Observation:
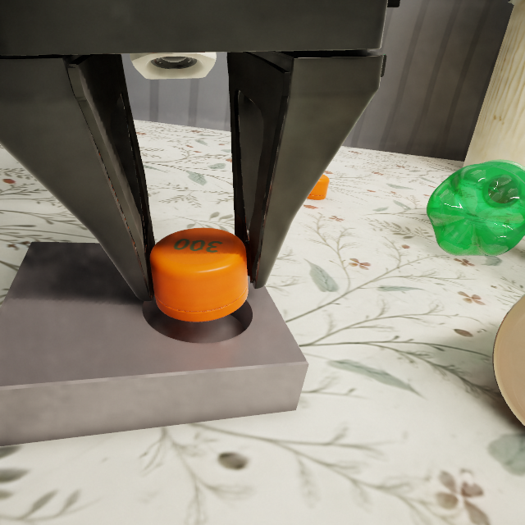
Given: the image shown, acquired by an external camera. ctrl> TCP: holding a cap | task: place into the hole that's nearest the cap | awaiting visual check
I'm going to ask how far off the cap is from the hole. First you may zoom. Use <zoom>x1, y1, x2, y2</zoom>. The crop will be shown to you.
<zoom>120, 210, 330, 420</zoom>
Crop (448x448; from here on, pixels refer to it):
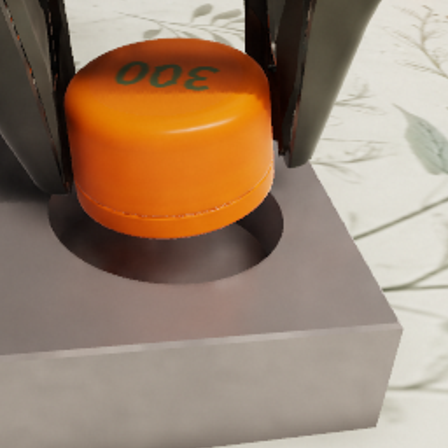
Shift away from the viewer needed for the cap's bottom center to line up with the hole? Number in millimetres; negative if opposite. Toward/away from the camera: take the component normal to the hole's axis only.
-1.9
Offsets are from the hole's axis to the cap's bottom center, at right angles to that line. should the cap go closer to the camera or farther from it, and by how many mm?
closer to the camera, 1.9 mm
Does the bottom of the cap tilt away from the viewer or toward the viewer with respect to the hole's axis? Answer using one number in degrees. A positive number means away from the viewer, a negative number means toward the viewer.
+4
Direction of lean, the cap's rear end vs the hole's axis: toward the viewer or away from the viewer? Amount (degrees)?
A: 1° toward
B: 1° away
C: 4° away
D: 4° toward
D
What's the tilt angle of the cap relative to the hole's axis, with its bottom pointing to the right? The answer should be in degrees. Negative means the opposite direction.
+10
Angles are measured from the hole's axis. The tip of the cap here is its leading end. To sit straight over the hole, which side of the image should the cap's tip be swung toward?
Left
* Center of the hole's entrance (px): [169, 209]
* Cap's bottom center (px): [176, 176]
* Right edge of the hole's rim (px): [283, 220]
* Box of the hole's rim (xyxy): [47, 150, 283, 284]
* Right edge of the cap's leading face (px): [273, 173]
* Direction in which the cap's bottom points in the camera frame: [0.00, 0.85, 0.52]
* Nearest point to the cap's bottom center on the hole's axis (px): [171, 183]
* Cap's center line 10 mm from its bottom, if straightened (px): [182, 120]
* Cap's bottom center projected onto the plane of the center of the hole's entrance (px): [173, 203]
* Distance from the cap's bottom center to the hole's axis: 2.0 mm
